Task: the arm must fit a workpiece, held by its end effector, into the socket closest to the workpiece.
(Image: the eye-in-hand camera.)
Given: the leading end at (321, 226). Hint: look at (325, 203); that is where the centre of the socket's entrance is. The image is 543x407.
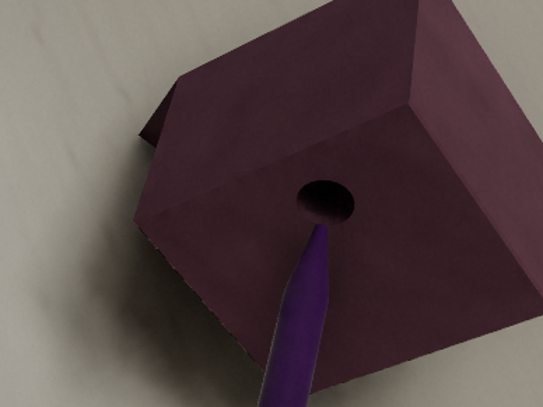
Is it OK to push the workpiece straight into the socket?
Not yet. Tilt the workpiece's rear end 2.3° to the right and 5.3° toward the viewer, pivoting on its leading end. Then push it straight in.
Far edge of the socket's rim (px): (321, 224)
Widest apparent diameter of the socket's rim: 59 px
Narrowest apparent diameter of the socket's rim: 44 px
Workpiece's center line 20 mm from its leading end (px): (297, 336)
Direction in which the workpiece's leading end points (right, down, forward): [0.21, -0.69, 0.69]
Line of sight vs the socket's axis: 39.9°
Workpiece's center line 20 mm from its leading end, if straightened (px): (305, 328)
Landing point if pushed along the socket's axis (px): (324, 206)
